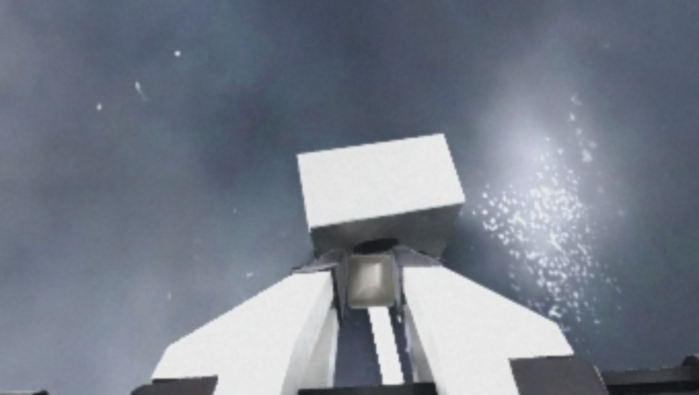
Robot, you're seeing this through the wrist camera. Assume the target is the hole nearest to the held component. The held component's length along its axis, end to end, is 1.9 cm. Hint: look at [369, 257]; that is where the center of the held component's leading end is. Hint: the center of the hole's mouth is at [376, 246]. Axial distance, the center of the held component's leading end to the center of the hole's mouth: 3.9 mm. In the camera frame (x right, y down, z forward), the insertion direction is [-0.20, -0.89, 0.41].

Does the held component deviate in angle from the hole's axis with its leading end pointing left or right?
Right
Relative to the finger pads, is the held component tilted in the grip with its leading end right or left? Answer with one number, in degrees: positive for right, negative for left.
0
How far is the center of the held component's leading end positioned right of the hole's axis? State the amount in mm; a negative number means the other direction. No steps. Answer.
-3.4
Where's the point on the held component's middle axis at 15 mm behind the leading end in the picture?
[371, 295]
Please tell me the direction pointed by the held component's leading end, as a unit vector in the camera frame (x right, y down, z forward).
[-0.05, -0.91, 0.40]
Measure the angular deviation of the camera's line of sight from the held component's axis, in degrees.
68°
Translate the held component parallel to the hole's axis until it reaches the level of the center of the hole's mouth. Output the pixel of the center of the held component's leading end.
[367, 247]
